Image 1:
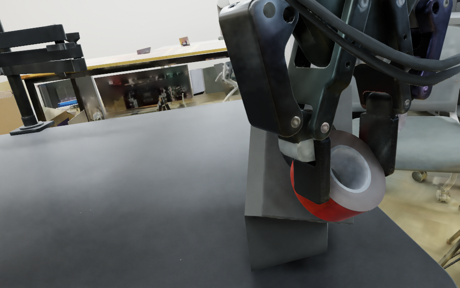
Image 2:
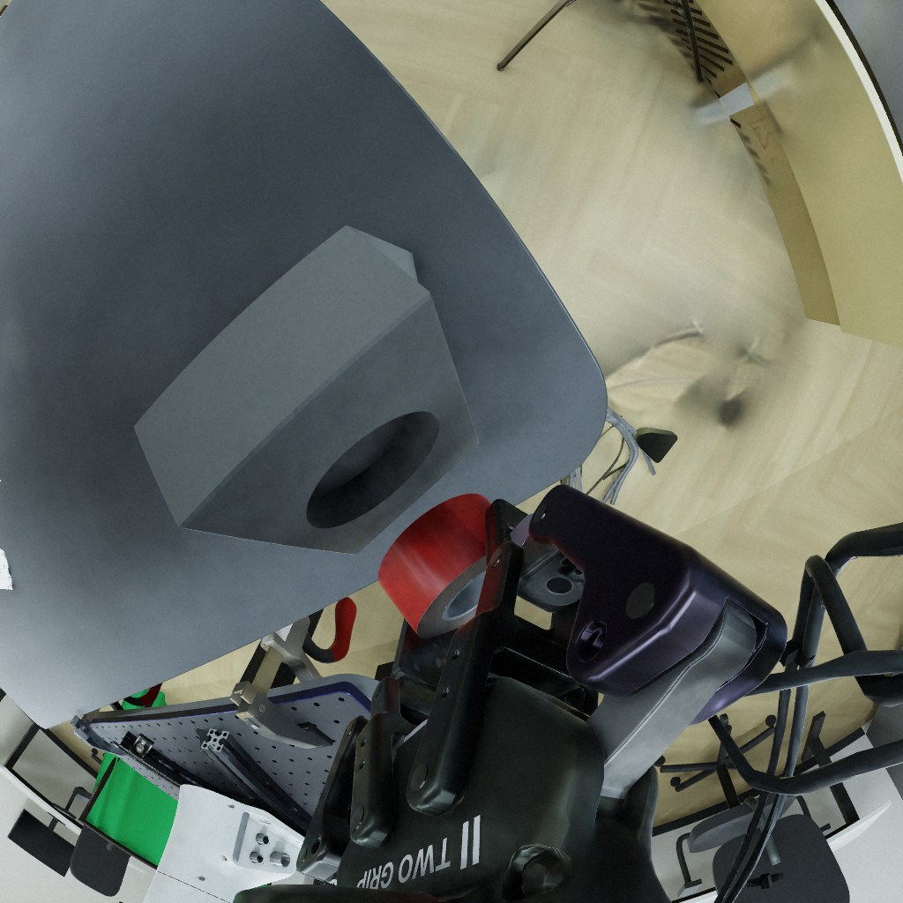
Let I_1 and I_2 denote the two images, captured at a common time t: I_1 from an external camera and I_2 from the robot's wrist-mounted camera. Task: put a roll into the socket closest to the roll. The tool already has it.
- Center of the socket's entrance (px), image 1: (310, 142)
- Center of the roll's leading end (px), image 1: (325, 182)
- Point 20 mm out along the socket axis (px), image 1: (326, 136)
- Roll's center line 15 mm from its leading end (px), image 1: (339, 173)
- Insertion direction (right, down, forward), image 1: [-0.30, 0.20, 0.93]
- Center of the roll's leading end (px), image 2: (436, 545)
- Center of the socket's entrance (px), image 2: (376, 473)
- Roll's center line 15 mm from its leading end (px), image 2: (460, 573)
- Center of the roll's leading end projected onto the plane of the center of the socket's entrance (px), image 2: (395, 497)
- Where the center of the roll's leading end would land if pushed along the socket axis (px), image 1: (305, 185)
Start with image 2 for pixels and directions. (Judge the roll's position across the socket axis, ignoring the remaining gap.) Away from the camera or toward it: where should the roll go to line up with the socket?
Toward it
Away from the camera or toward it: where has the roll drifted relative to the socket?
Away from it
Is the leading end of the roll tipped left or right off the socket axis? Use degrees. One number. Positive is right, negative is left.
1
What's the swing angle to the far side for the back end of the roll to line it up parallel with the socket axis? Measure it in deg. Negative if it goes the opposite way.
15
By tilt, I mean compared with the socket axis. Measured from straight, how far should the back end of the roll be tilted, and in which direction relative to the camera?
15°, away from the camera
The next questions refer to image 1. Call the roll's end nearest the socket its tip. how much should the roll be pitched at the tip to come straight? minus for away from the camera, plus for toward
-6°
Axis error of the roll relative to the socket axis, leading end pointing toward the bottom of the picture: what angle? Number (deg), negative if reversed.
14
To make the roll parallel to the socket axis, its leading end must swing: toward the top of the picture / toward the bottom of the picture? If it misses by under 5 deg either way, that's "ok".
Up
